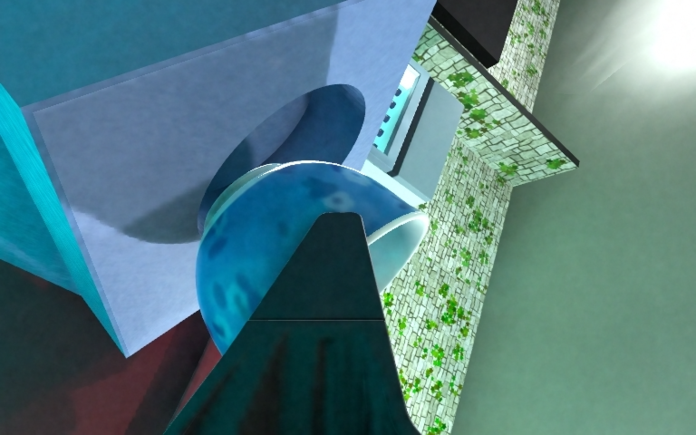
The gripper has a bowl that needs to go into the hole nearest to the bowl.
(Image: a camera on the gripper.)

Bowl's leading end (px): (250, 204)
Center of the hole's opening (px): (288, 171)
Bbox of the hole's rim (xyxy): [197, 84, 365, 246]
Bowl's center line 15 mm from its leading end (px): (275, 232)
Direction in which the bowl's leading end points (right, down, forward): [-0.67, -0.68, 0.31]
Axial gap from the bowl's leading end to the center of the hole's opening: 2.6 mm
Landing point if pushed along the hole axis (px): (245, 199)
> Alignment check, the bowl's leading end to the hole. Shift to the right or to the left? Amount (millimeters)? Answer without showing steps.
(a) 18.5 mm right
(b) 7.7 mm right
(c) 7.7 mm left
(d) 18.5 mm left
a
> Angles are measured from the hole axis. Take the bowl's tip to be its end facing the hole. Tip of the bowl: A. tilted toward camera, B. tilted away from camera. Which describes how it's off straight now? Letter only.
B
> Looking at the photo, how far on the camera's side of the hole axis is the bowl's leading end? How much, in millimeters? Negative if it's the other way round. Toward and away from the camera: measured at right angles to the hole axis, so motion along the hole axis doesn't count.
7.7
